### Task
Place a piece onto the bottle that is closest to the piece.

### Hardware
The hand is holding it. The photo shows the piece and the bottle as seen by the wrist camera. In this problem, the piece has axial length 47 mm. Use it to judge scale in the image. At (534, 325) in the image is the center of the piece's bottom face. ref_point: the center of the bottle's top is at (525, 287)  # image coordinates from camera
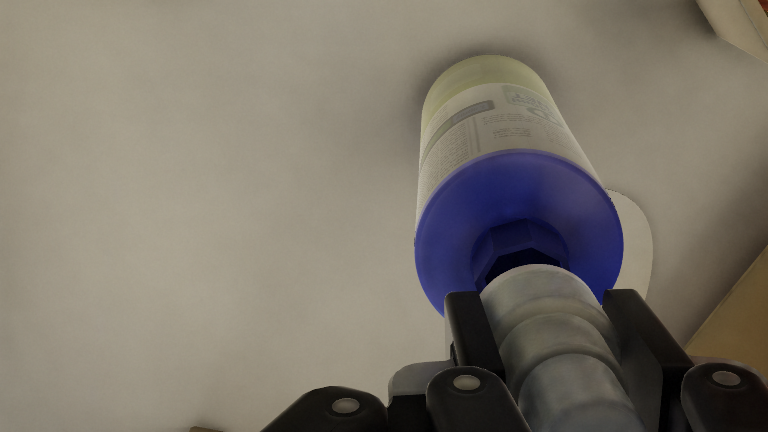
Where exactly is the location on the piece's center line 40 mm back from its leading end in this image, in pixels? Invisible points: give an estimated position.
(579, 425)

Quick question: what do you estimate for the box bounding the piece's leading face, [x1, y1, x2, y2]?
[469, 263, 599, 385]

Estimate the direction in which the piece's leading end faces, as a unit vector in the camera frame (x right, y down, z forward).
[-0.01, -0.28, 0.96]

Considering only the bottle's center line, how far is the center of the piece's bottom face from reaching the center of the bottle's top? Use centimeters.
1.26 cm

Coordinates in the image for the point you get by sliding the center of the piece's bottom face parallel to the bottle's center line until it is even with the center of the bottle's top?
(527, 297)

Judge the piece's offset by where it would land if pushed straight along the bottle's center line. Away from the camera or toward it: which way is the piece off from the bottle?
away

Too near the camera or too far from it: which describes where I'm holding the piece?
Too far from it.

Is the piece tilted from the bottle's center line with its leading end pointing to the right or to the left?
Left

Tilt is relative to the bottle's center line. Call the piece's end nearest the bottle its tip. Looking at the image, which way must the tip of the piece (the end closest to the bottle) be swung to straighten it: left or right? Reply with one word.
right

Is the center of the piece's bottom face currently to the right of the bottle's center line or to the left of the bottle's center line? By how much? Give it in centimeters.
Right, 0.01 cm

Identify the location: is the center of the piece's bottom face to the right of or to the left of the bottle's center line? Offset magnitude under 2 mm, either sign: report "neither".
neither

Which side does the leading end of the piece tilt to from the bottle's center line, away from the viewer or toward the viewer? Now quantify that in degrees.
Away, 5°

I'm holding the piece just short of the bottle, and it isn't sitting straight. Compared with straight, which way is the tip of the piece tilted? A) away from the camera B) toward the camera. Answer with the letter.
A

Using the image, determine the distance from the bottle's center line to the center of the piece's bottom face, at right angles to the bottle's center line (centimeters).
0.25 cm
